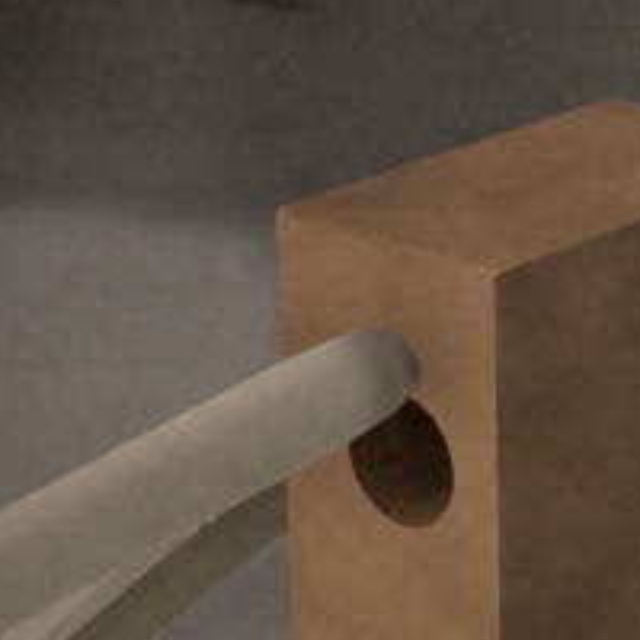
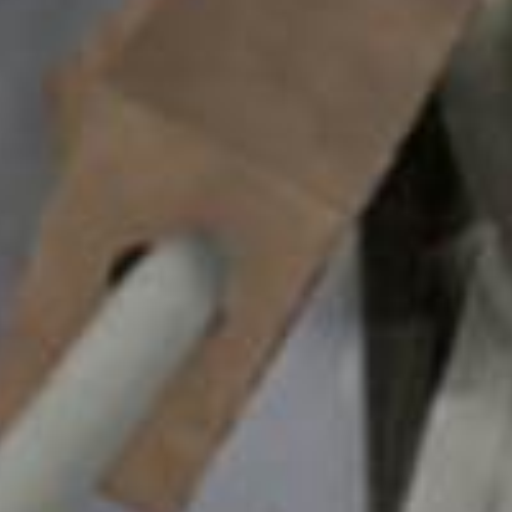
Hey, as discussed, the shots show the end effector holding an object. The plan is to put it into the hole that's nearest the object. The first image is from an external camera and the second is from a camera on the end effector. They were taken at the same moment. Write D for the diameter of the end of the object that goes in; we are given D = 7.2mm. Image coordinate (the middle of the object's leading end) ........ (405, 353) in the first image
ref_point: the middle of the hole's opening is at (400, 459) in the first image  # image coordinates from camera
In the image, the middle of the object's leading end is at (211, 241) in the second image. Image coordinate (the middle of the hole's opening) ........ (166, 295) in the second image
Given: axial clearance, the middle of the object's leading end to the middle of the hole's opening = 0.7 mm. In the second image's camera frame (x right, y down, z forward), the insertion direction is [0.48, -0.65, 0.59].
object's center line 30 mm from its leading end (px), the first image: (79, 529)

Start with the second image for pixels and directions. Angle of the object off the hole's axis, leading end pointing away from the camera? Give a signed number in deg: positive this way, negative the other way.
-9

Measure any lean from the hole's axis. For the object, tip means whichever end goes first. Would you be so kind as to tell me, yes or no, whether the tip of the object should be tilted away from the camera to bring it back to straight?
Yes
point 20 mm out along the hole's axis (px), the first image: (198, 542)
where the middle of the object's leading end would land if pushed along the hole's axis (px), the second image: (215, 235)
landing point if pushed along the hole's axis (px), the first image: (412, 351)

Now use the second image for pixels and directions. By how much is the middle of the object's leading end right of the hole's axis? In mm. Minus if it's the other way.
0.6
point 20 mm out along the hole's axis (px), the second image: (56, 458)

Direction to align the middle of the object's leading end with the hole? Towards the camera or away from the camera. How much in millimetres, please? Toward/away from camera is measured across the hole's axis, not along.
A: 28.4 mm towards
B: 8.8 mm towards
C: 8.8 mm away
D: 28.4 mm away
C

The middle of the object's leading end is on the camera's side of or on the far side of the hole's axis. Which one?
camera's side

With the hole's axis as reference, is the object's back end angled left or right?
left

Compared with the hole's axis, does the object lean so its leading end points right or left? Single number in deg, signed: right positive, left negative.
2
